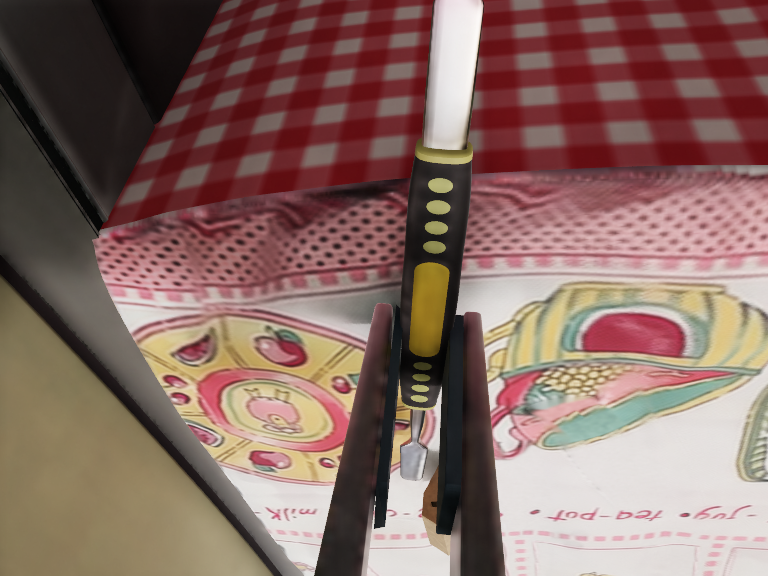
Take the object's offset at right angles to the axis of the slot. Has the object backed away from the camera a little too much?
Yes
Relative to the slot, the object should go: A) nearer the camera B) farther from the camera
A
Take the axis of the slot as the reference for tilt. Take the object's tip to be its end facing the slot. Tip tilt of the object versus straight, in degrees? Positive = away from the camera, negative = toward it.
+3°
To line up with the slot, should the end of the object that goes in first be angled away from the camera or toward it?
toward
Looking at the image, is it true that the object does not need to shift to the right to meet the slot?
No
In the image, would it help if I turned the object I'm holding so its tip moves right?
Yes
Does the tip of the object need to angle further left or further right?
Further right
